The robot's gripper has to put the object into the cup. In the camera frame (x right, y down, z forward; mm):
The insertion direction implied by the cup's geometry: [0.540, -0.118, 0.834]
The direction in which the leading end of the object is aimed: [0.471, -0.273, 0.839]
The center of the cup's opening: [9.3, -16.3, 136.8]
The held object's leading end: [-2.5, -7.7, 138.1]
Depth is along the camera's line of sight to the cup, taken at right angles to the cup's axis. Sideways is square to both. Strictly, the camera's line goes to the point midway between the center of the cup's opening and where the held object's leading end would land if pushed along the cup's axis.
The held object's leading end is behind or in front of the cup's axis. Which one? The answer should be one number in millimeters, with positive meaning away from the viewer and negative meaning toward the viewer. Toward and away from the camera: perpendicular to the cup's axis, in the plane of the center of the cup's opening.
10.8

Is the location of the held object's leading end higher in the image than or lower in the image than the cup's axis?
lower

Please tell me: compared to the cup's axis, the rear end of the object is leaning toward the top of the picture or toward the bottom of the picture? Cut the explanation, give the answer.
down
